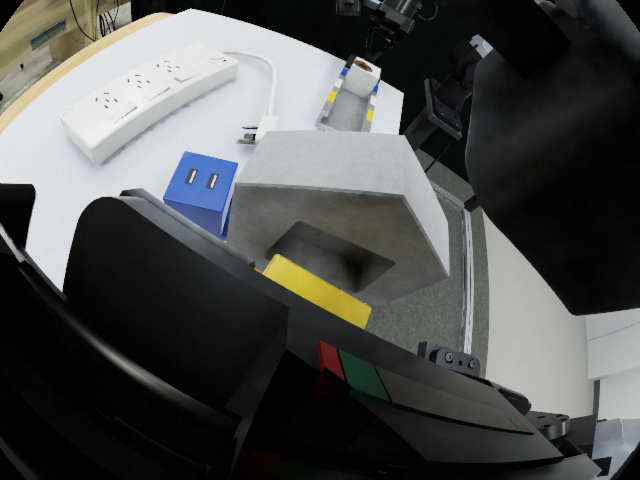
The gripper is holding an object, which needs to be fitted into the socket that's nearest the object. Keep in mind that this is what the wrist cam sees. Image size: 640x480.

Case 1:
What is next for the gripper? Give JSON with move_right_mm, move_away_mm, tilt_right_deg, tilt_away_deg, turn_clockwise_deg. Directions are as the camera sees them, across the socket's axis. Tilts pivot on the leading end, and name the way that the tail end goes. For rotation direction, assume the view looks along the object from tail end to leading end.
{"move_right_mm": 4.9, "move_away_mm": -4.1, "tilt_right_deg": 11, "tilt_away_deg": -3, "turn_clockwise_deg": 0}
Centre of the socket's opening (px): [328, 262]
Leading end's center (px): [310, 290]
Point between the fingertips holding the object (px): [295, 322]
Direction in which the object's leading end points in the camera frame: [0.41, -0.79, 0.45]
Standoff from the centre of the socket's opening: 13.8 mm
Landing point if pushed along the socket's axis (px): [317, 263]
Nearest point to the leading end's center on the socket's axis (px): [321, 289]
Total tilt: 11 degrees
